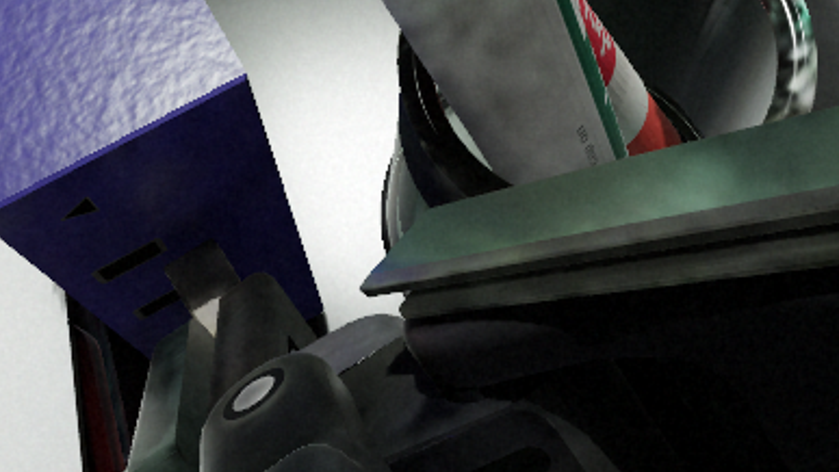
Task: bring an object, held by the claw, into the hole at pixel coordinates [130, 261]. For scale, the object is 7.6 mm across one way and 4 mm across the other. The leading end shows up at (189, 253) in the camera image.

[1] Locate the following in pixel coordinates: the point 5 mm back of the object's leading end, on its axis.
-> (209, 286)

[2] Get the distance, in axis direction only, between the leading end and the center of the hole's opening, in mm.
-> 3.2 mm

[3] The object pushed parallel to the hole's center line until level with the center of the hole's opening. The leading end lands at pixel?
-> (178, 233)

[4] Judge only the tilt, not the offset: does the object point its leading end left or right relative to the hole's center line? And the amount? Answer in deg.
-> left, 5°

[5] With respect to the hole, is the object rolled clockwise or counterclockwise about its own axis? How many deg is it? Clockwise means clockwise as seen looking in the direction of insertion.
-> counterclockwise, 2°

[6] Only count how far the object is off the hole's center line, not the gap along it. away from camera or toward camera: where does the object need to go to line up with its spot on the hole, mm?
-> away from camera, 1.4 mm

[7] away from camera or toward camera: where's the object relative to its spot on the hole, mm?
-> toward camera, 1.4 mm

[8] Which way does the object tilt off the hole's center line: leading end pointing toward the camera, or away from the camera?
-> toward

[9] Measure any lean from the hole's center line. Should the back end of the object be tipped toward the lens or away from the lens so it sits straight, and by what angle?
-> Toward the lens, 8°
